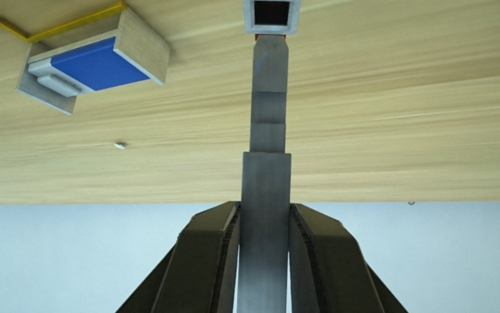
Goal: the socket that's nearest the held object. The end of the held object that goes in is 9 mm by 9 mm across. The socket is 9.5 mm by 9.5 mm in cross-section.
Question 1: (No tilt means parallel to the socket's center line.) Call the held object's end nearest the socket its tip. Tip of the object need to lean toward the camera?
No
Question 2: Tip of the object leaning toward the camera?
Yes
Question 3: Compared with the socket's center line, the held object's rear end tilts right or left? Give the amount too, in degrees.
1 degree right
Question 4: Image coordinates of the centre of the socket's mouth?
[271, 16]
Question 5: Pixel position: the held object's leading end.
[270, 39]
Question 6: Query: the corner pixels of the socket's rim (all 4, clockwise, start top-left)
[252, 1], [291, 3], [288, 29], [252, 28]
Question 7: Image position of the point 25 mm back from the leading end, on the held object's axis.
[267, 133]
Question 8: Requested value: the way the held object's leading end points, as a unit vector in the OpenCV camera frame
[0.04, -1.00, 0.03]
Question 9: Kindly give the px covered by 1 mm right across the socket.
3.7
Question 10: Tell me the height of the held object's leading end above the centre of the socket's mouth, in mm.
7
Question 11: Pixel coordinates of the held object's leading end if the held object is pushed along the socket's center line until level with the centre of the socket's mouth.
[272, 16]
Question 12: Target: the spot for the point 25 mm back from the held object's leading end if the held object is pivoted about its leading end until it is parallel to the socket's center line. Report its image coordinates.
[266, 126]
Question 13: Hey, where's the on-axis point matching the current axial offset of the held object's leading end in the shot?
[270, 39]
